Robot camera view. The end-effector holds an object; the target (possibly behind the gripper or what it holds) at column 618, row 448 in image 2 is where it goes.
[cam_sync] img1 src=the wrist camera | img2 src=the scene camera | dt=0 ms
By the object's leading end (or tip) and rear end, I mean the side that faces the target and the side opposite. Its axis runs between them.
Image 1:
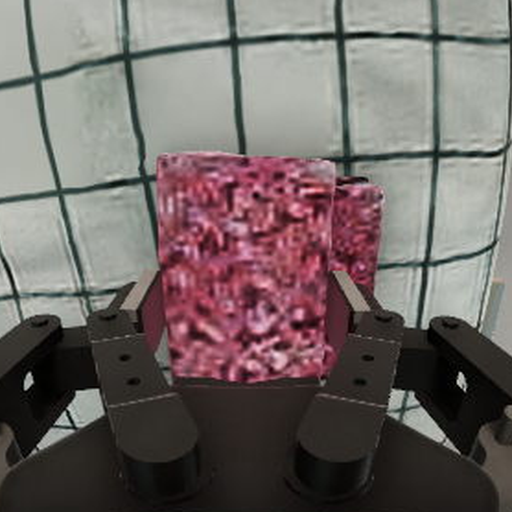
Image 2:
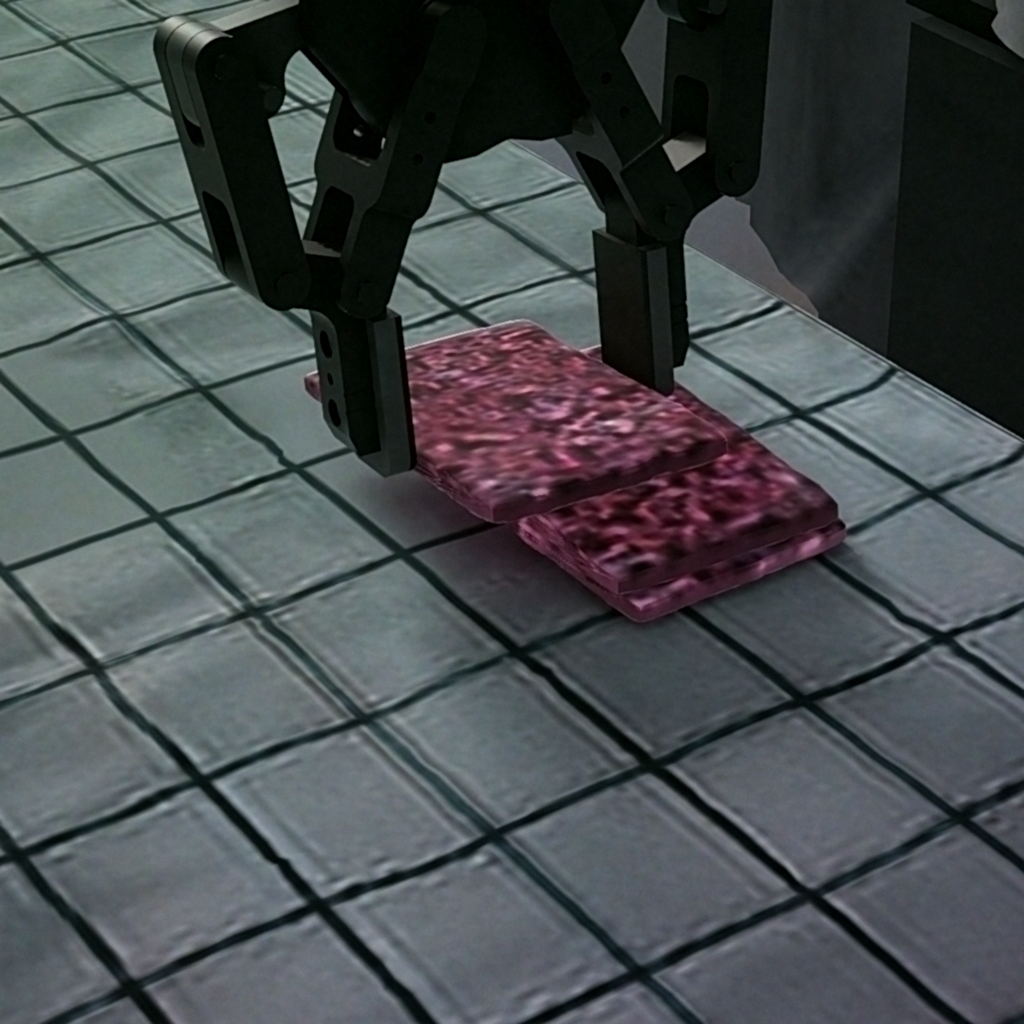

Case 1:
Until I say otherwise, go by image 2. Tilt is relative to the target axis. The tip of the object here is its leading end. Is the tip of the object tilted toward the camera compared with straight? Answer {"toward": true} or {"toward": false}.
{"toward": true}
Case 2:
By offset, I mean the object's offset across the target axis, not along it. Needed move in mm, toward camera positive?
-2 mm
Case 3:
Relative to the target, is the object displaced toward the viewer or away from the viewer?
Toward the viewer
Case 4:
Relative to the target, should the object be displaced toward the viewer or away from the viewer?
Away from the viewer
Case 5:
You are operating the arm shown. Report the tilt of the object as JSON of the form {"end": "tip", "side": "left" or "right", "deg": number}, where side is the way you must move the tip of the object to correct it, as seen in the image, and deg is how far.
{"end": "tip", "side": "left", "deg": 4.3}
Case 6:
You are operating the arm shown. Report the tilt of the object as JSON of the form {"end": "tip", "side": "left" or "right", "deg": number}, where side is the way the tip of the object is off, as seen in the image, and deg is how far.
{"end": "tip", "side": "right", "deg": 4.3}
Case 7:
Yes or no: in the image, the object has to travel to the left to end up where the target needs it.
No
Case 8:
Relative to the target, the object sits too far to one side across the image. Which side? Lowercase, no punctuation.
left
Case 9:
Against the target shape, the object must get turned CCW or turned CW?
CCW
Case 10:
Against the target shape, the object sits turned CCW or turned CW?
CW
